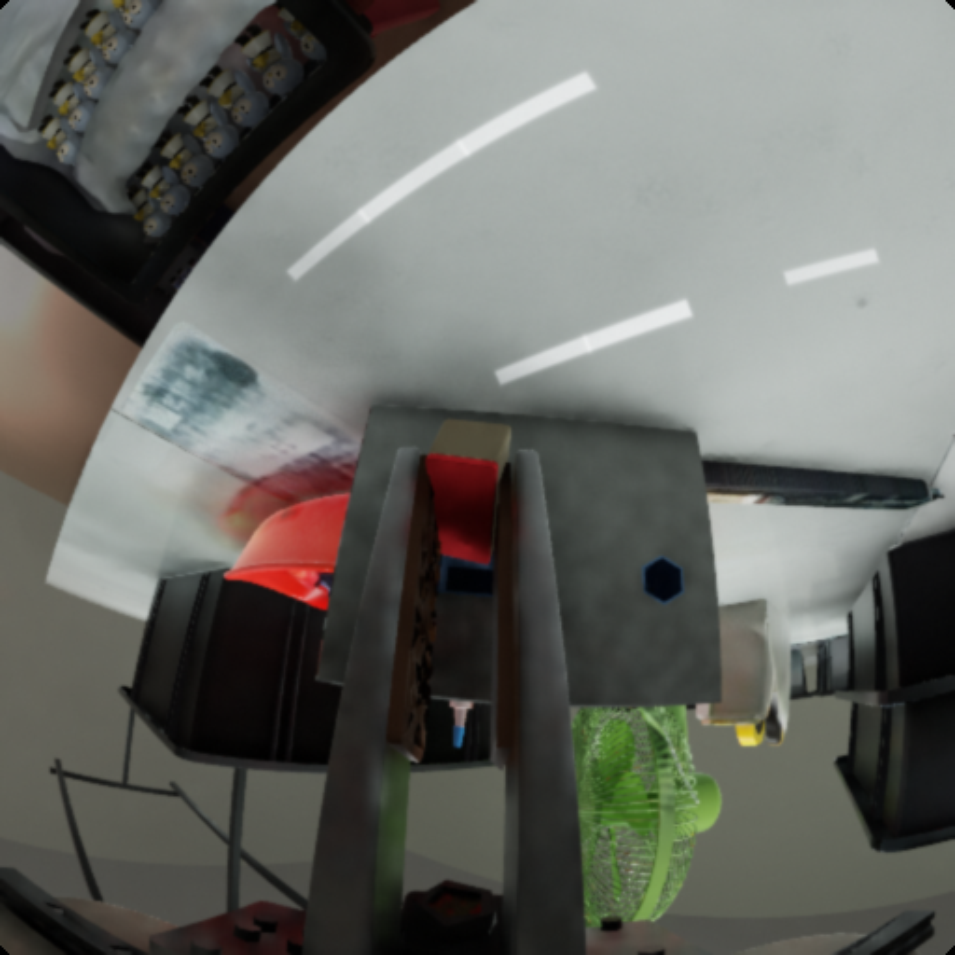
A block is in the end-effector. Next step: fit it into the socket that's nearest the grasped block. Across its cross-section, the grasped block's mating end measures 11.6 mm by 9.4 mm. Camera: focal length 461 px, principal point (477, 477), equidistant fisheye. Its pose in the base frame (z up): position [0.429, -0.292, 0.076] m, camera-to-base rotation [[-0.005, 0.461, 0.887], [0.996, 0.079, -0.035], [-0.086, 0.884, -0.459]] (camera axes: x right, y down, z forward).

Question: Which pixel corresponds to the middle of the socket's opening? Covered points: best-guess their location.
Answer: (470, 568)
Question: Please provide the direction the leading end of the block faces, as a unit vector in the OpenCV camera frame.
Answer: [0.01, 0.61, 0.80]
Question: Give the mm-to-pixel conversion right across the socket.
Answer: 4.3
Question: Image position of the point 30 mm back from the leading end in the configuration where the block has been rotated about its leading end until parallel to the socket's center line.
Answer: (468, 480)
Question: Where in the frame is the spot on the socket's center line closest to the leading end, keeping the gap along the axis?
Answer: (469, 557)
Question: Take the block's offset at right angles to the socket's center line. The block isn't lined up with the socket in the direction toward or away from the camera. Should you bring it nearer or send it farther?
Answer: Nearer
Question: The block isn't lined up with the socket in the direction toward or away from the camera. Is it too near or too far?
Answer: Too far
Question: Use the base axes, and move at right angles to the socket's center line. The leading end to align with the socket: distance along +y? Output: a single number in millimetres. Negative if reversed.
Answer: 0.2
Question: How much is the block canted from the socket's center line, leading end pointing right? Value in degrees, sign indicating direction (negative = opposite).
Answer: 0
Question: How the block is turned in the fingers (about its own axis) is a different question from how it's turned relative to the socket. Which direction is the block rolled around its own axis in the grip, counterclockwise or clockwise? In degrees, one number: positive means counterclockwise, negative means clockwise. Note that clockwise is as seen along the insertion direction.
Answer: -15
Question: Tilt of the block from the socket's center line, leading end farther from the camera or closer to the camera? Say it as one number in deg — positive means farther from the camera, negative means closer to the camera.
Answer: -10
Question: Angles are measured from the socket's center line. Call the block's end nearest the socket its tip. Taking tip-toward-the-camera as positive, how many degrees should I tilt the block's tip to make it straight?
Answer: -10 degrees
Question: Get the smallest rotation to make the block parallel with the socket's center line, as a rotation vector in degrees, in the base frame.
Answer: [0, 10, -1]
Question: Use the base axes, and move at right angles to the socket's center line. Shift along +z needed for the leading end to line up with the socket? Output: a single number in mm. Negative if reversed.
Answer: 3.4
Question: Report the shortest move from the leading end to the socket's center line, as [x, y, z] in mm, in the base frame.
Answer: [0.0, 0.2, 3.4]
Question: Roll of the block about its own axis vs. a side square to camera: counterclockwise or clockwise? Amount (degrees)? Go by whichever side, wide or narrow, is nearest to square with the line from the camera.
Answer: Clockwise, 19°
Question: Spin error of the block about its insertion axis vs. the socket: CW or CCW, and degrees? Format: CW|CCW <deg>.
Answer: CW 12
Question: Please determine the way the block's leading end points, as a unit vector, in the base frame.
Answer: [0.99, 0.02, 0.17]
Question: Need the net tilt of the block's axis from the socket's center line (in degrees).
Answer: 10°
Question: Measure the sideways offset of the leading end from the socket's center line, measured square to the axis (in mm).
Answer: 3.4 mm
